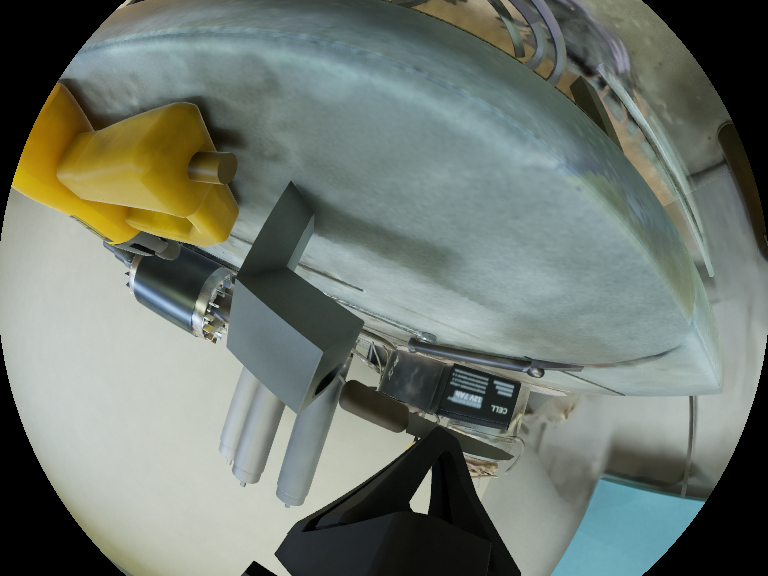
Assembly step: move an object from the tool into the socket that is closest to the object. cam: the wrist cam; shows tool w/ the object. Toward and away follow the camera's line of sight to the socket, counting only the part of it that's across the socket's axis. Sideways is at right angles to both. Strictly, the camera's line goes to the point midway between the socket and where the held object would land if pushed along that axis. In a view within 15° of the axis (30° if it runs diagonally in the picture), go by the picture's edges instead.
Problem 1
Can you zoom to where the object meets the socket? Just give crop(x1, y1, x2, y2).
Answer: crop(300, 340, 470, 510)
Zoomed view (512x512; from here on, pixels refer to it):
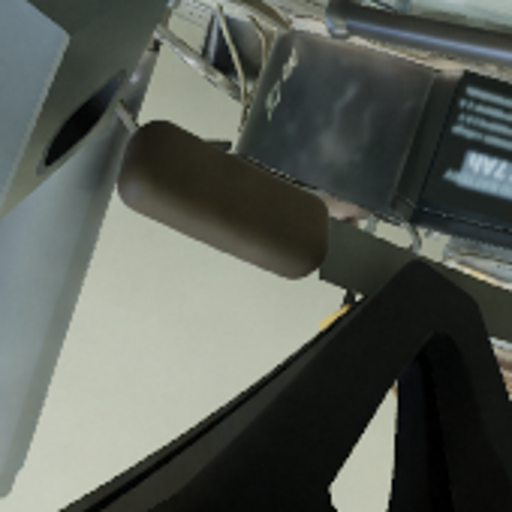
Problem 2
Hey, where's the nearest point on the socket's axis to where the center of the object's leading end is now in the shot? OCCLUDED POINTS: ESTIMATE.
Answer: (123, 152)
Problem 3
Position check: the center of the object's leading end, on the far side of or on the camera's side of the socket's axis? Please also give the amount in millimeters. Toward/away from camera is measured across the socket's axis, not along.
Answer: 3 mm to the far side
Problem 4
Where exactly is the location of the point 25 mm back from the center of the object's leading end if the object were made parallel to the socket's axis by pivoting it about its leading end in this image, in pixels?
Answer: (277, 256)
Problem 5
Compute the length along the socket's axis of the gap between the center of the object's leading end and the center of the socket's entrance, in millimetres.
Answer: 7
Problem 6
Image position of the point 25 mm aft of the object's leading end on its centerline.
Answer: (276, 225)
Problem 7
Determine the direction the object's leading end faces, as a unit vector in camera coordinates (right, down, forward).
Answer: [-0.83, -0.53, -0.18]
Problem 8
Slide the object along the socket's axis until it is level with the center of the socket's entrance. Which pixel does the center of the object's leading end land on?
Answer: (87, 123)
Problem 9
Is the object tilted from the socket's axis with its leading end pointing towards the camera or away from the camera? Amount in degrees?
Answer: 22° towards
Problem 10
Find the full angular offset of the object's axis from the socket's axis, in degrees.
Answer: 24
